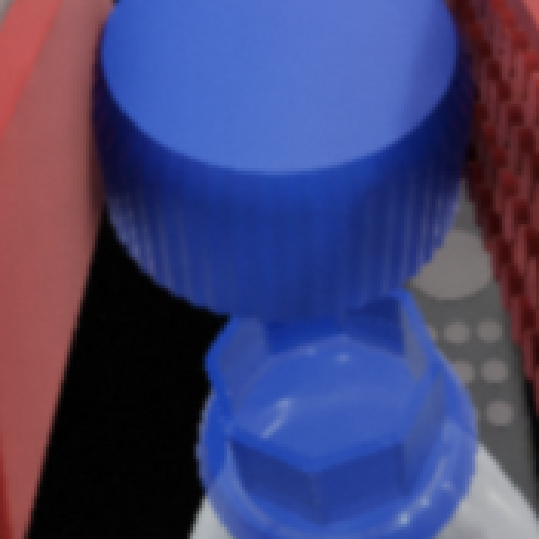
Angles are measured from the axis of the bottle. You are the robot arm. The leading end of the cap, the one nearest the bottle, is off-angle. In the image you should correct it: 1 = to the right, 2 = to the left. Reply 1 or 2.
1
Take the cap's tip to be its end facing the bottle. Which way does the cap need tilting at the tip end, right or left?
Right
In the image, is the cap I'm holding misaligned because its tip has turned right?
No
